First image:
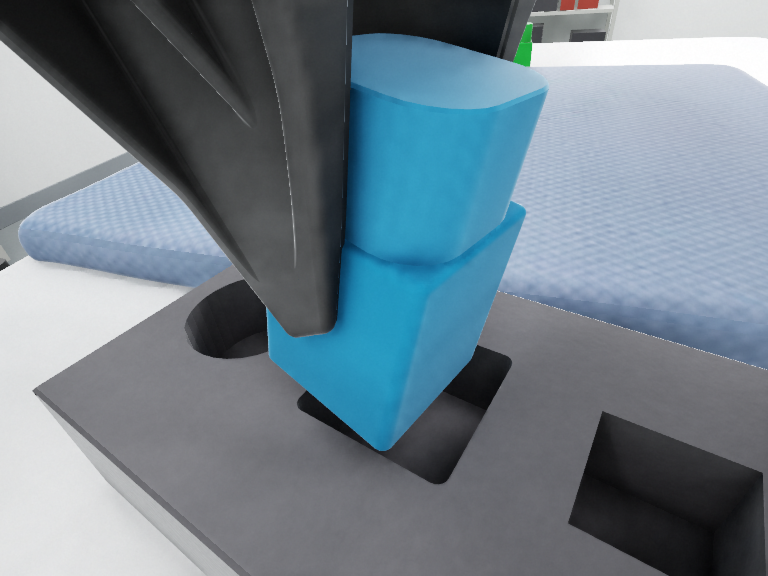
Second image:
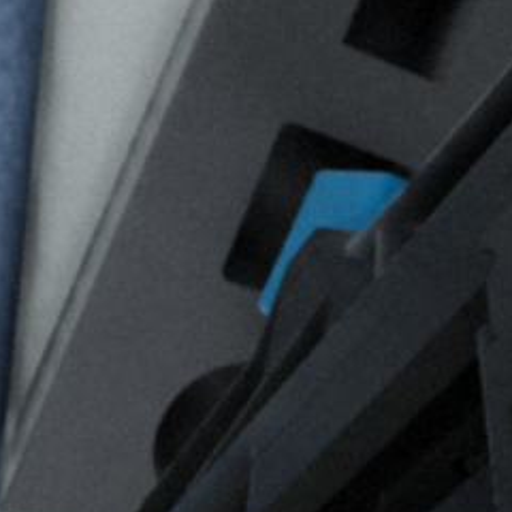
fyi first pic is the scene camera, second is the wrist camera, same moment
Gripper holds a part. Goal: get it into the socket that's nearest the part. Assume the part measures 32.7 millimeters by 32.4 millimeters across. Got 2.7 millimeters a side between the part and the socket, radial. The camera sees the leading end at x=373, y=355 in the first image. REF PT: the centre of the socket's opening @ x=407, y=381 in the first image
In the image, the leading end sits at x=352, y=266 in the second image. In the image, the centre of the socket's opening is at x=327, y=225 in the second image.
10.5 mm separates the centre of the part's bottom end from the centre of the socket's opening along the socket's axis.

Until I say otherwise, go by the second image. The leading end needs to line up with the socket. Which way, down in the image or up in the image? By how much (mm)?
Up, 6.6 mm
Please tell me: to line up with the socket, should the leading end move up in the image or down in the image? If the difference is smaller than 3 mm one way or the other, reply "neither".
Up
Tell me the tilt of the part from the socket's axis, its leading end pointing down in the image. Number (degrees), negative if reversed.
12
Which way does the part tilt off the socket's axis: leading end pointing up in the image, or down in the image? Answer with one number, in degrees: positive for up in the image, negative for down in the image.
-12
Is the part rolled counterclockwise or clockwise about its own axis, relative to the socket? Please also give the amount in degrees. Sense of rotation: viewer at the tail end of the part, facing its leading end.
Clockwise, 6°
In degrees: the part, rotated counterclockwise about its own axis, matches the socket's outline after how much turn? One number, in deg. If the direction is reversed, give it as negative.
6
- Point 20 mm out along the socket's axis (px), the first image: x=403, y=315
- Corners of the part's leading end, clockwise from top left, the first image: x=264, y=355, x=367, y=285, x=475, y=355, x=383, y=457
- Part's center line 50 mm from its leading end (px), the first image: x=412, y=127
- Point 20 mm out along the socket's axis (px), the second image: x=353, y=251
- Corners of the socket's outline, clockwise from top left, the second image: x=284, y=118, x=430, y=175, x=369, y=326, x=218, y=278
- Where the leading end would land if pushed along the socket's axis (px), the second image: x=339, y=252
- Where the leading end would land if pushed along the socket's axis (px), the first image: x=377, y=388
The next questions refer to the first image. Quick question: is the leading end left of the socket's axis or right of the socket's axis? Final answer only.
Left
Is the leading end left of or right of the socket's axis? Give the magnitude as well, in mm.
Left, 7.0 mm
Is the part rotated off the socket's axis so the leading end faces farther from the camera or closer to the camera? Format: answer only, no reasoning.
Farther
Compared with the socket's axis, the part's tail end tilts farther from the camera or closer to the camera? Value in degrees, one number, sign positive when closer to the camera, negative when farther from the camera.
6
